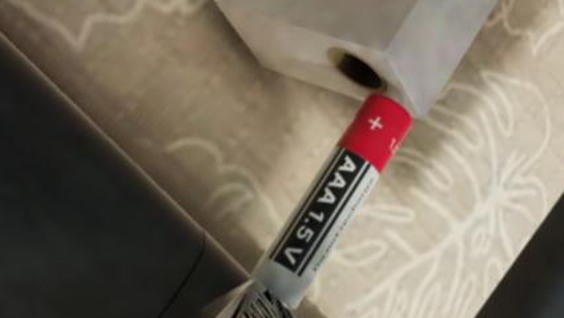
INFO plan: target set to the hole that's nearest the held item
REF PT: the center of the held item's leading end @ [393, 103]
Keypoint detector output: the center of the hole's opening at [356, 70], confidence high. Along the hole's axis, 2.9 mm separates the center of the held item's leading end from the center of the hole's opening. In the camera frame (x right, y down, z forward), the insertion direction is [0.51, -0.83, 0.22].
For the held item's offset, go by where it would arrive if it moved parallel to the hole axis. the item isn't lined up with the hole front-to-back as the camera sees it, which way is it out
forward, toward the camera

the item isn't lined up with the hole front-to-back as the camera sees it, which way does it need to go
back, away from the camera
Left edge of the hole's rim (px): [332, 54]
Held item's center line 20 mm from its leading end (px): [339, 188]
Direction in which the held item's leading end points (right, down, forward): [0.51, -0.83, 0.22]
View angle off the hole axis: 68°
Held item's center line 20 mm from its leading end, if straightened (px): [340, 188]
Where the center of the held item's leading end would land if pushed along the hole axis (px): [401, 91]
